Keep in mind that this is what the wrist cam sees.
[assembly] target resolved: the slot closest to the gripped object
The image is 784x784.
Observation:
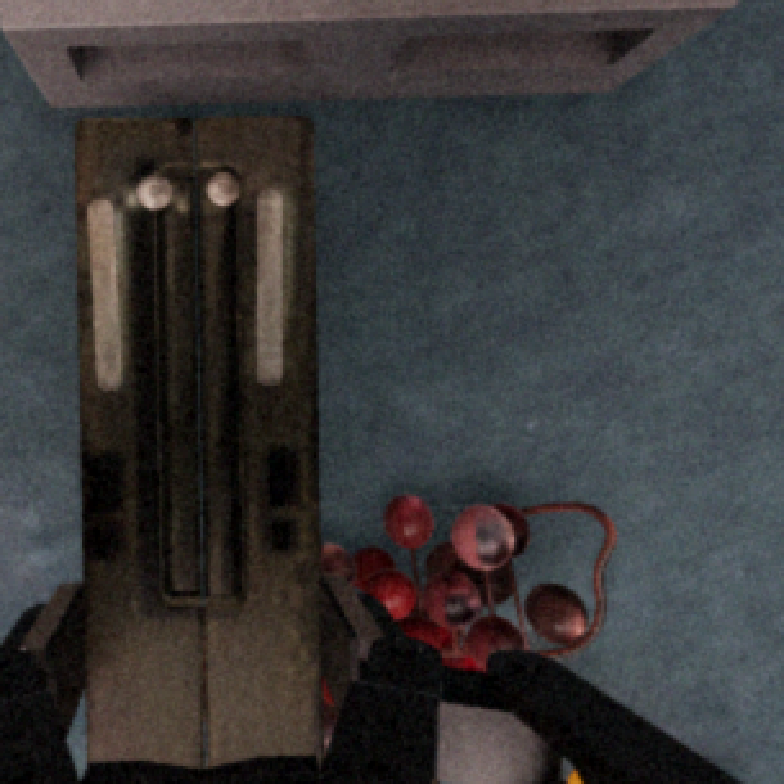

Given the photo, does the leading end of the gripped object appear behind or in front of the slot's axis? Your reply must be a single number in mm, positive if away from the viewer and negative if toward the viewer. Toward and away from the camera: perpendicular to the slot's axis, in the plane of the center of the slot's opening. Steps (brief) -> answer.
Leading end at (194, 131), slot at (190, 61)
Gap along the axis ≈ 16.3 mm
Pushed straight in, it lands at (192, 60)
Its miss has a component of 0.7 px toward the viewer
Scale that way ≈ 2.12 px/mm
Offset = 0.7 / 2.12 = 0.3 mm
=> -0.3

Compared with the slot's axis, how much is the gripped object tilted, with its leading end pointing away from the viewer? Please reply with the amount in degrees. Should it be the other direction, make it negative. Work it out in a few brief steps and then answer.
If it were straight, the gripped object would be seen about 70° from end-on
It's seen about 64° from end-on
Its tail end leans 70 - 64 = 6° toward the viewer, so its leading end points away from the viewer
=> 6

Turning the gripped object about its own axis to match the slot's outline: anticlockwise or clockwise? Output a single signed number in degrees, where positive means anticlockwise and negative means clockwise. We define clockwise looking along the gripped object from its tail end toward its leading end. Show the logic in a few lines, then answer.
Across its leading end, its midline runs from (79, 133) to (308, 130)
Matched to the slot, that would run from (80, 134) to (309, 129)
So it's rolled about 1° clockwise
=> 1

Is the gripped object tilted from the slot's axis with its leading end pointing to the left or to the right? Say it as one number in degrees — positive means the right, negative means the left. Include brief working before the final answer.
Leading end at (194, 131)
50 mm back along its center line: (198, 338)
If it were straight, that would be at (199, 340)
The difference has a component of 1.4 px to the left
At about 4.04 px/mm, that's 1.4 / 4.04 = 0.3 mm
Its tail end leans asin(0.3 / 50) = 0° that way
=> 0

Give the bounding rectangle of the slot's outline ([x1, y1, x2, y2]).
[64, 39, 313, 81]

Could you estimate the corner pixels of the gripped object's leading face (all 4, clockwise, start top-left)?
(72, 116), (314, 113), (303, 145), (86, 148)

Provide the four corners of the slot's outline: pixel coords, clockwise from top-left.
(64, 46), (313, 39), (303, 74), (81, 81)

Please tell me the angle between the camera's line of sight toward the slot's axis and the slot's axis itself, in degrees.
64

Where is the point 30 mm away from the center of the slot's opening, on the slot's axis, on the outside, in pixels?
(193, 191)

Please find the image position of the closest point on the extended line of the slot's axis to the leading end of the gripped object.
(192, 132)
